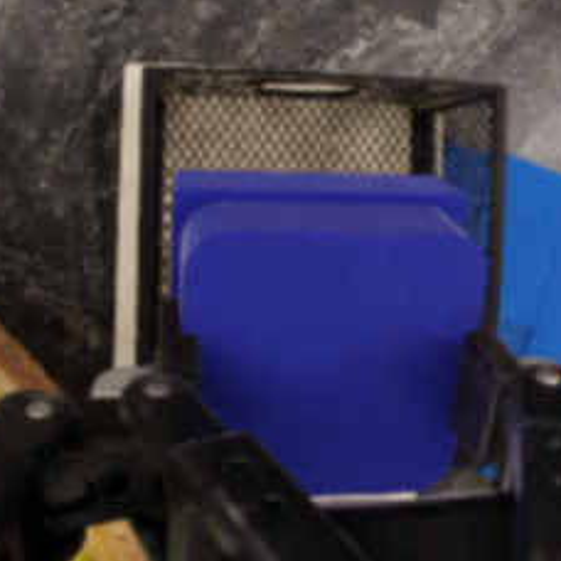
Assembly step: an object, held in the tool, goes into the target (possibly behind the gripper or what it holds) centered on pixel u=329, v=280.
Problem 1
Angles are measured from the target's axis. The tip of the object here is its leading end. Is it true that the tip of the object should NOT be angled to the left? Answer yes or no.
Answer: no

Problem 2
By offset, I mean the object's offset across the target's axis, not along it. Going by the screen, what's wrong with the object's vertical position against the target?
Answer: It's low

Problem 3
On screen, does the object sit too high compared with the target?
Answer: No

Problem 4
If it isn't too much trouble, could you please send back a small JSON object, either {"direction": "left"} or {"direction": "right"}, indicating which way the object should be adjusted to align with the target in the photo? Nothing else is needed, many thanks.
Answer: {"direction": "right"}

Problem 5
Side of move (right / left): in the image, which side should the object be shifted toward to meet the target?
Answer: Right

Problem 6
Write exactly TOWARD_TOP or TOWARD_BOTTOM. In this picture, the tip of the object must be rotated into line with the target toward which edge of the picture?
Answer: TOWARD_BOTTOM

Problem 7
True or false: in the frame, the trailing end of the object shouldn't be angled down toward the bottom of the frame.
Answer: True

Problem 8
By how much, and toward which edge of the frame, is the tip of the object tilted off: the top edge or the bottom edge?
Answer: 14.9° toward the top edge
